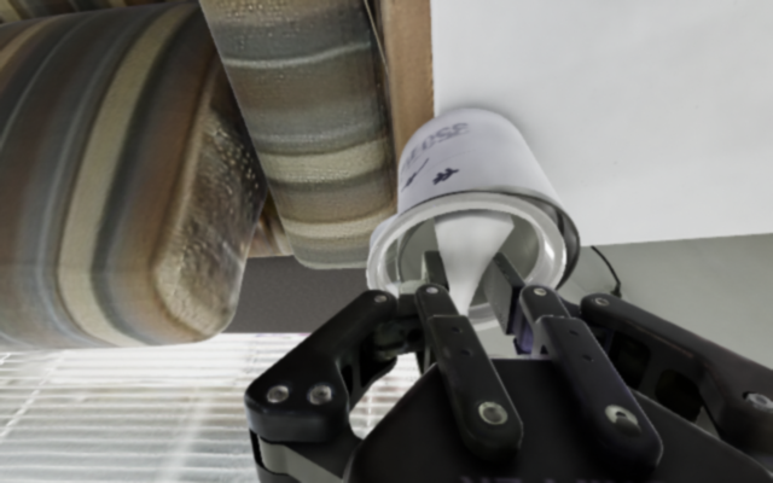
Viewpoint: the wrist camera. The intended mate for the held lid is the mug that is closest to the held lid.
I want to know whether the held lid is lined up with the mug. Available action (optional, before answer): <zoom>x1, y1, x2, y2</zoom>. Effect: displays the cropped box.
<zoom>230, 0, 640, 410</zoom>
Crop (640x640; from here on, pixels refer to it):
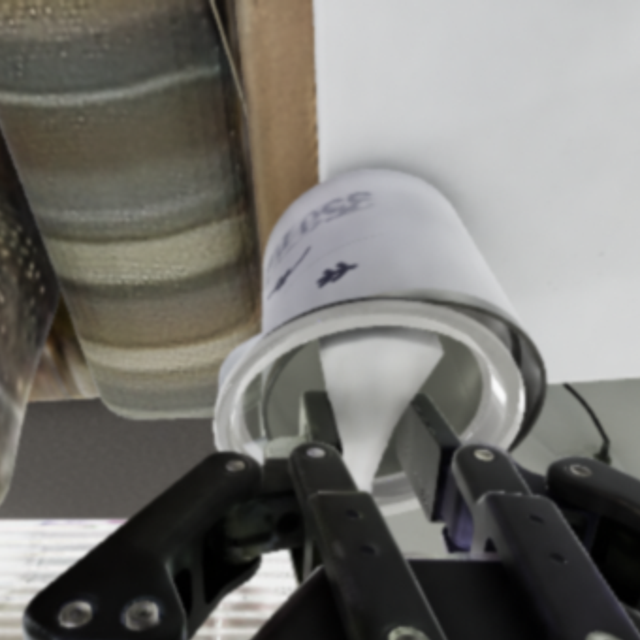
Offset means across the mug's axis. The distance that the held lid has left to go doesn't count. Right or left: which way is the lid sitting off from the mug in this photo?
left
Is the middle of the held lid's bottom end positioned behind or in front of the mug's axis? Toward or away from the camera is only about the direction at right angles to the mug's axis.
in front
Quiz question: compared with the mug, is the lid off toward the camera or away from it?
Toward it
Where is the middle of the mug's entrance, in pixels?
[399, 415]
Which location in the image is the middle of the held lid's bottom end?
[359, 407]
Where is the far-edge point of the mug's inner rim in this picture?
[414, 494]
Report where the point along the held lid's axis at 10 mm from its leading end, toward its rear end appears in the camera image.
[364, 431]
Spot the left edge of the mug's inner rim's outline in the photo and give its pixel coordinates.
[270, 439]
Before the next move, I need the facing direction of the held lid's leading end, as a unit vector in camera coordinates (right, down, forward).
[0.02, -0.68, 0.73]
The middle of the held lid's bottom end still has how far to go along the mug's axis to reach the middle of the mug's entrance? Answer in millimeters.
2 mm
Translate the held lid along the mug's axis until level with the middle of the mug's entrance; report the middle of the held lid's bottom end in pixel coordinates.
[358, 403]
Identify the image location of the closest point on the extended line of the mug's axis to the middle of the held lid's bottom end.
[400, 420]
